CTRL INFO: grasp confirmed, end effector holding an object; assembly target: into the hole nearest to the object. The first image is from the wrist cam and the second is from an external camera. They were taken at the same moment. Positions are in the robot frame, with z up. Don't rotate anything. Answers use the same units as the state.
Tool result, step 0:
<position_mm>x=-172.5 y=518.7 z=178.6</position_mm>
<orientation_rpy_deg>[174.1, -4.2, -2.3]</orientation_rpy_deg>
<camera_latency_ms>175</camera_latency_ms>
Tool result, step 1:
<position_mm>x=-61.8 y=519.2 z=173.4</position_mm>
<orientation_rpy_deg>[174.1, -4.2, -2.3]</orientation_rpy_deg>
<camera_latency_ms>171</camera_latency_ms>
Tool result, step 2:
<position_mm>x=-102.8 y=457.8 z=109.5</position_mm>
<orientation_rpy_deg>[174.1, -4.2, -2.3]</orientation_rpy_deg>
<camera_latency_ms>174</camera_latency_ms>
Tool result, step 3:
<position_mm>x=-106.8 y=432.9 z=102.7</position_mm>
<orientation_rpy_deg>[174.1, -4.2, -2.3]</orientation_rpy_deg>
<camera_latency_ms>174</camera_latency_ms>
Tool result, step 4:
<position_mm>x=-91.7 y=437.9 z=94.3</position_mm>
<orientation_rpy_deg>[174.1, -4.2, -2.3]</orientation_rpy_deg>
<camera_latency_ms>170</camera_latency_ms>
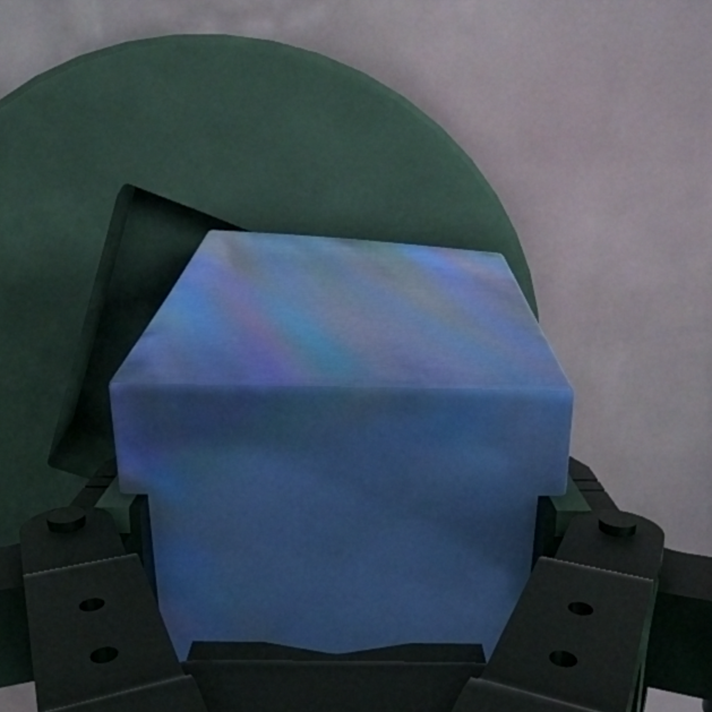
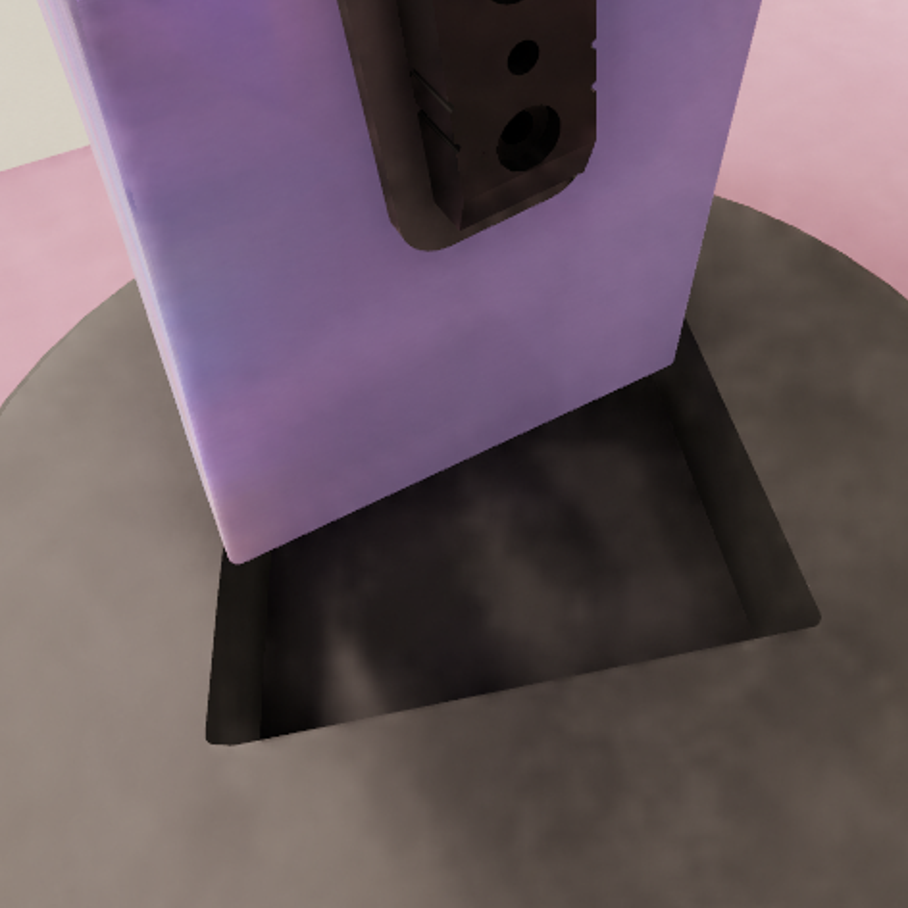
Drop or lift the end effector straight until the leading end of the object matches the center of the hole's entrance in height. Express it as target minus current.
x=0.0 y=0.0 z=-4.6

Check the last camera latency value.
170 ms

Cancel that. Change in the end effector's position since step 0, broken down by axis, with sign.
x=80.8 y=-80.8 z=-84.3

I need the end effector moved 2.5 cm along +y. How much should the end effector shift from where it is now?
x=0.0 y=25.0 z=0.0
